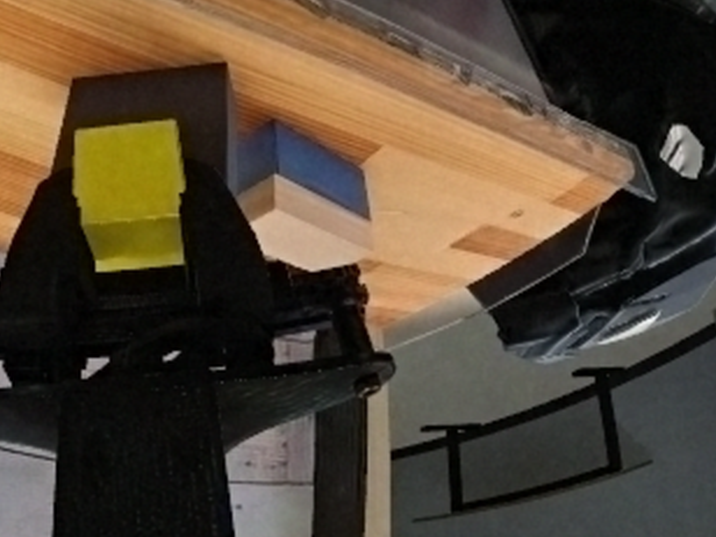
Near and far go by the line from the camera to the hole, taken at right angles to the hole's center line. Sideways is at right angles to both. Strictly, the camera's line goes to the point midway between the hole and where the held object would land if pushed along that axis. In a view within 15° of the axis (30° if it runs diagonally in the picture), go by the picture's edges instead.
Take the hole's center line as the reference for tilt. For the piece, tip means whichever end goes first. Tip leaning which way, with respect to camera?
Away from the camera.
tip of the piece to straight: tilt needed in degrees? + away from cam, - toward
-5°
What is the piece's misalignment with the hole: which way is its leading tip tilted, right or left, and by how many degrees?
Left, 7 degrees
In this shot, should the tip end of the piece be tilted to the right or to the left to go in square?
It should be tilted to the right.
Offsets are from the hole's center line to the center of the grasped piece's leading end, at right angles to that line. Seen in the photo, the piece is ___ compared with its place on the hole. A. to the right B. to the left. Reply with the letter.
A
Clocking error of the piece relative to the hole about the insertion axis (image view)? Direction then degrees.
CCW 8 deg
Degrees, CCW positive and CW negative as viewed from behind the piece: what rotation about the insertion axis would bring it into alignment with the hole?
-8°
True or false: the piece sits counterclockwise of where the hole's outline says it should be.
True.
